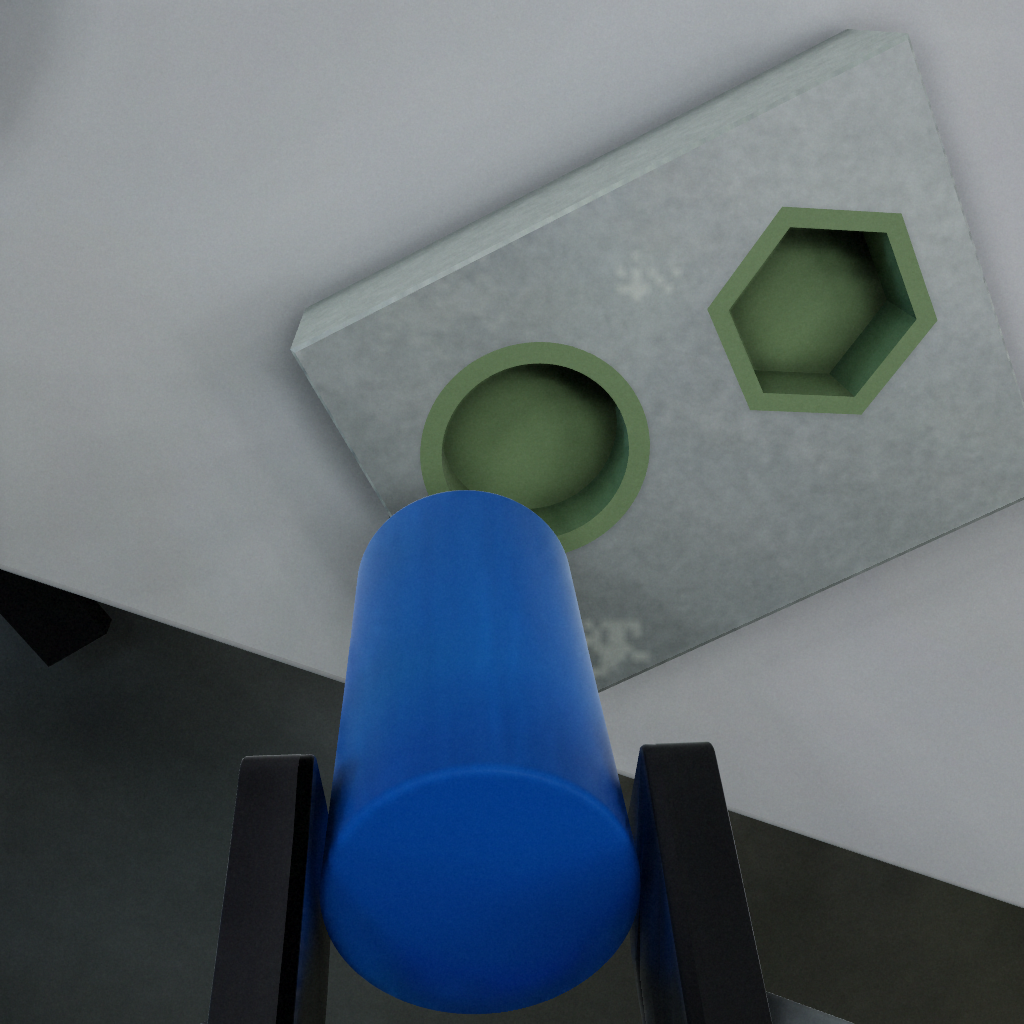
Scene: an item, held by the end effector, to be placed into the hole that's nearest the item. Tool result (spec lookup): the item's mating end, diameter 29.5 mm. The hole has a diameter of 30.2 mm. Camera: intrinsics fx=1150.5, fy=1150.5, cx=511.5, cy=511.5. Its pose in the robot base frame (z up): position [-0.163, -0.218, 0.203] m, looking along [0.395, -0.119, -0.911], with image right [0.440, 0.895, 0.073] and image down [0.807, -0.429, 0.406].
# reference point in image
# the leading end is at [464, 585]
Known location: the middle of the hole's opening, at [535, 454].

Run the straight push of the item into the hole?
No. Shift the item 14 mm right and 6 mm closer to the camera. Then slide it straight in.
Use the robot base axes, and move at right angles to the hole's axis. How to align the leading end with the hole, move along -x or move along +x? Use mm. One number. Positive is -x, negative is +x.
1
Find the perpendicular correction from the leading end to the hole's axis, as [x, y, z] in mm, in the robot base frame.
[-1.2, 14.6, 0.0]
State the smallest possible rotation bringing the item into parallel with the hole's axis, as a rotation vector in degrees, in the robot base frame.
[-1, 0, 0]
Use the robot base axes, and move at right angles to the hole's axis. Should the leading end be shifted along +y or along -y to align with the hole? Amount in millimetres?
+y, 15 mm
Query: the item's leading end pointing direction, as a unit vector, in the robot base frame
[-0.01, 0.02, -1.00]
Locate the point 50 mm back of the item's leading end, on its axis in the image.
[474, 827]
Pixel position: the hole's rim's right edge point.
[628, 439]
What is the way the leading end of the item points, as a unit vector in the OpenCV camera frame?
[-0.06, -0.42, 0.91]
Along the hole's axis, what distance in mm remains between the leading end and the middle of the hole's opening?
30 mm
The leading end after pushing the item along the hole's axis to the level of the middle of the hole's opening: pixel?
[457, 500]
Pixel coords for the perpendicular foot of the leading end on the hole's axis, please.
[555, 533]
